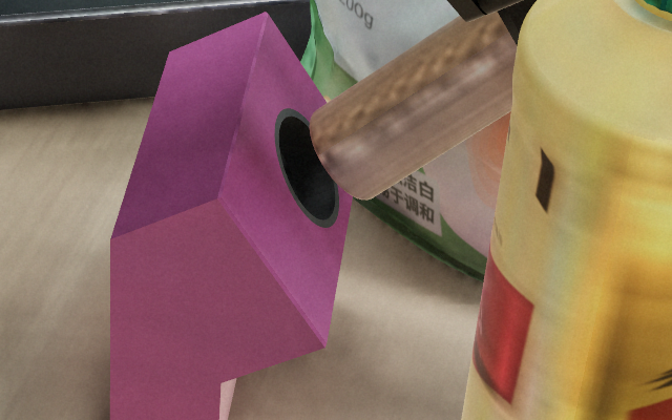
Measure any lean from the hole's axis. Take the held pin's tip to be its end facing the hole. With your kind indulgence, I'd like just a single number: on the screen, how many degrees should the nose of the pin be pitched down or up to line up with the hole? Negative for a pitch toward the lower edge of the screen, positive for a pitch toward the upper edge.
+11°
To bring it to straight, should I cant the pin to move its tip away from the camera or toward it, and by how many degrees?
Tip toward the camera, 3°
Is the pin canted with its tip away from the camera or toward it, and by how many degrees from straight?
Tip away from the camera, 3°
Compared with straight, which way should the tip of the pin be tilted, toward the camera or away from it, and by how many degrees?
Toward the camera, 3°
